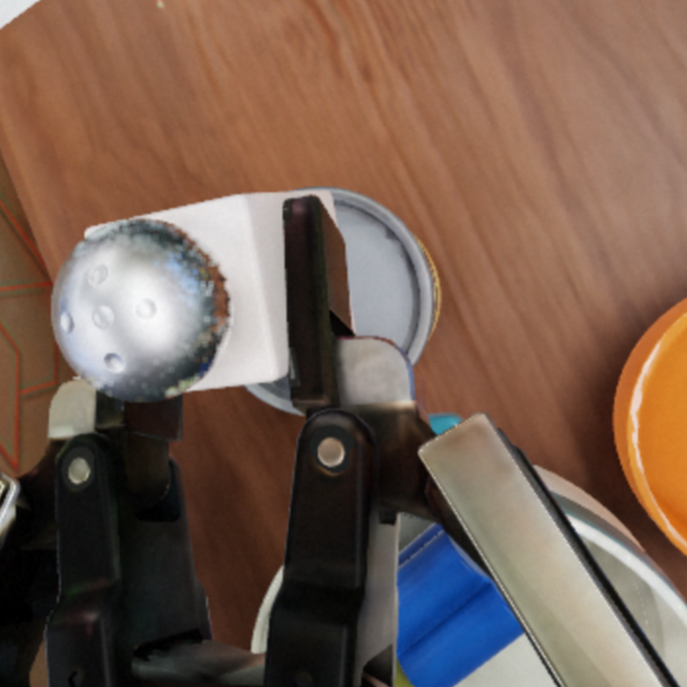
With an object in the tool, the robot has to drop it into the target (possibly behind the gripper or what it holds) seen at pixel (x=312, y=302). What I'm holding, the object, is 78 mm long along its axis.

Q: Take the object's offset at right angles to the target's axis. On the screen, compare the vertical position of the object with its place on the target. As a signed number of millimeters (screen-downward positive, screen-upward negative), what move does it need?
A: +7.1 mm
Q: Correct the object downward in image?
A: Yes
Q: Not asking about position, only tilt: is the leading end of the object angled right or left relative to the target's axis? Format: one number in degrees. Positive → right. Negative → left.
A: -1
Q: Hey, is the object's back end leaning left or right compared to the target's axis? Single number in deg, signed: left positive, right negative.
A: -1
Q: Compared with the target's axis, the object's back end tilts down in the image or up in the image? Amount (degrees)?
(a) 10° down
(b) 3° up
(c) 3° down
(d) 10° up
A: c
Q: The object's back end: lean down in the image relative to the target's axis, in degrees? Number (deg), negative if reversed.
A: 3
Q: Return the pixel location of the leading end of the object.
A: (273, 278)
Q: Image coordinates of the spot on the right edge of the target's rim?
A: (420, 304)
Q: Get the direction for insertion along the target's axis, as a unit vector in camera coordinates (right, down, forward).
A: [0.34, -0.03, 0.94]
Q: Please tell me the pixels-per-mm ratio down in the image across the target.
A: 3.5
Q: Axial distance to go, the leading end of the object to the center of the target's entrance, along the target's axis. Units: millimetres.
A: Hard to tell from nearly end-on: probably 25 to 45 mm. A side view would help.
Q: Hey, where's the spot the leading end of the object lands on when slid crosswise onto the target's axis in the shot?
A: (278, 308)
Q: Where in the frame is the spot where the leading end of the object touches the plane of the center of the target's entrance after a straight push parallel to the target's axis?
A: (308, 277)
